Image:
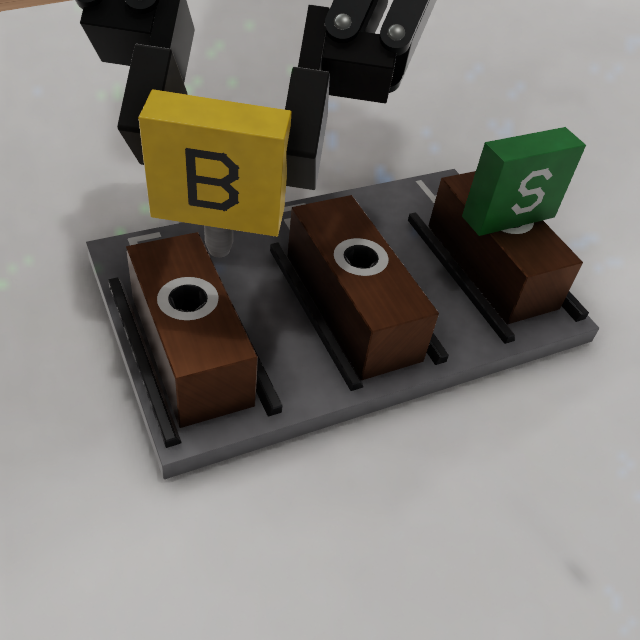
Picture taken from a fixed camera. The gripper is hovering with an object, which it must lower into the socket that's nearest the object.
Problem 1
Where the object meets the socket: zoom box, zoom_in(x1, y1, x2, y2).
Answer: zoom_in(80, 120, 330, 370)
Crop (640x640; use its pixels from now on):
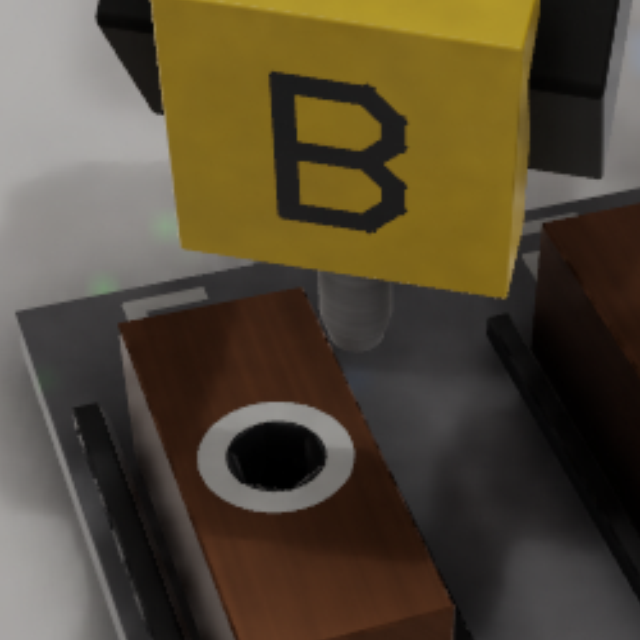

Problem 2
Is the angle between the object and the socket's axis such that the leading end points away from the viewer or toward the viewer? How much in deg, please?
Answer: Away, 4 deg

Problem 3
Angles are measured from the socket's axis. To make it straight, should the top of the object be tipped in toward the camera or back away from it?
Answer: It should be tipped 4 degrees back away from the camera.
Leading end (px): [356, 335]
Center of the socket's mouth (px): [276, 455]
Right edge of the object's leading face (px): [387, 334]
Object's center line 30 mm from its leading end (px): [350, 41]
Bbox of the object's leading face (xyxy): [325, 313, 387, 357]
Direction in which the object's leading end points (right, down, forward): [-0.10, 0.63, 0.77]
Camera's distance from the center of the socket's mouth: 16.8 cm
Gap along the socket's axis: 15.3 mm
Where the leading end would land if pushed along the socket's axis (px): [357, 460]
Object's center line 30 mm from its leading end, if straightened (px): [354, 26]
